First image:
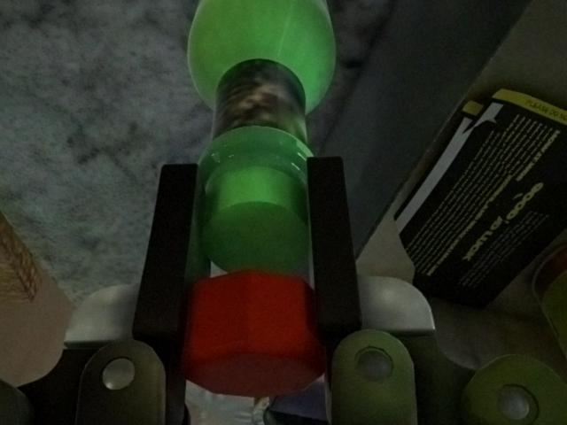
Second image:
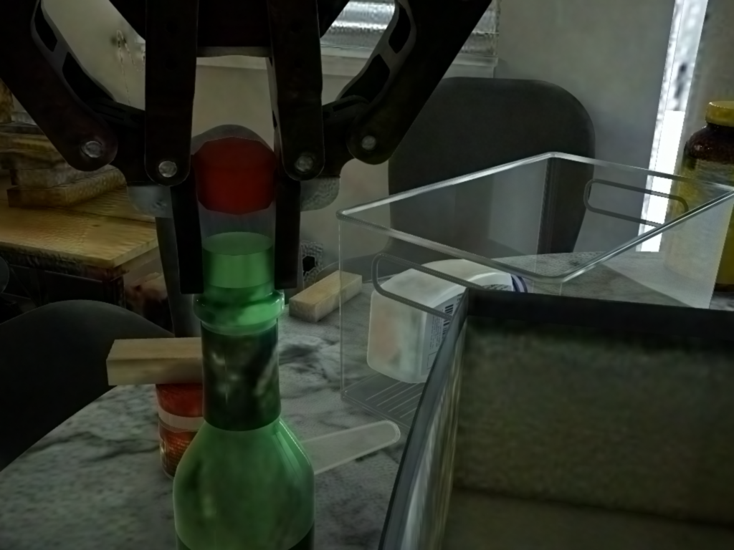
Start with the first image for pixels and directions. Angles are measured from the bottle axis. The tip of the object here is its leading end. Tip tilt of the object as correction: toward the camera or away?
As correction, the tip should be tilted 14° away from the camera.
